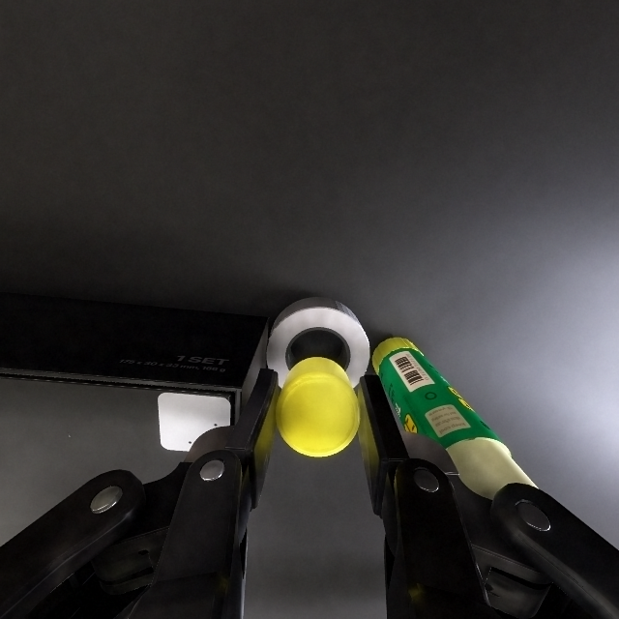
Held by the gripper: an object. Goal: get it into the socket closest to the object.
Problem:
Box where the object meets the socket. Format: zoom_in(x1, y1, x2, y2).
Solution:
zoom_in(240, 260, 460, 480)
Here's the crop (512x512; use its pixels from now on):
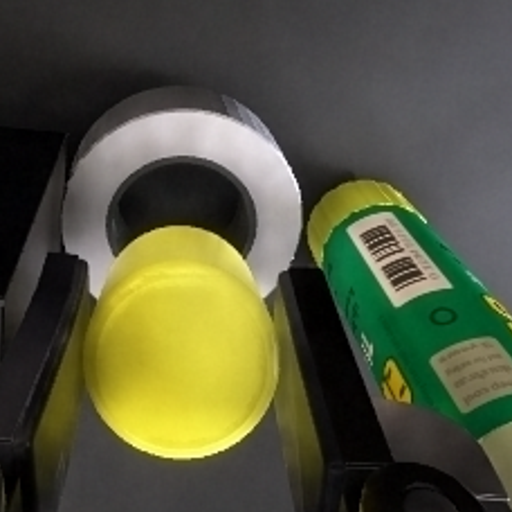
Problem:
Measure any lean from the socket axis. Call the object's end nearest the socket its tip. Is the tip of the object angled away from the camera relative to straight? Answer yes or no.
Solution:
yes
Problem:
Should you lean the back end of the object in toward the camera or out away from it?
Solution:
away
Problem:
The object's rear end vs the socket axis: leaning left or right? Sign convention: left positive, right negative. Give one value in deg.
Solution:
1
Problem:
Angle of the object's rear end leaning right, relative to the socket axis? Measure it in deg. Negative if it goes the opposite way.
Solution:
-1
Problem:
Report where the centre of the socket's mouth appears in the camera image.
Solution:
[181, 226]
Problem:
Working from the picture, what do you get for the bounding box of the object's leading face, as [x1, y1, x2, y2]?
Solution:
[102, 225, 257, 380]
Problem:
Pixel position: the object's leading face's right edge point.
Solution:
[256, 296]
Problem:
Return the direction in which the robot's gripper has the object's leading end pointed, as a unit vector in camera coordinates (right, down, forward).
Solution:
[0.02, 0.00, 1.00]
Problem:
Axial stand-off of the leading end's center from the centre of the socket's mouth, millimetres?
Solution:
30 mm
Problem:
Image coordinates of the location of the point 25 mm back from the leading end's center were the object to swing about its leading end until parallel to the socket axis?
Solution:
[186, 396]
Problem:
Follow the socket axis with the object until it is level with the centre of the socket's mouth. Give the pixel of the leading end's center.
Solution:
[174, 229]
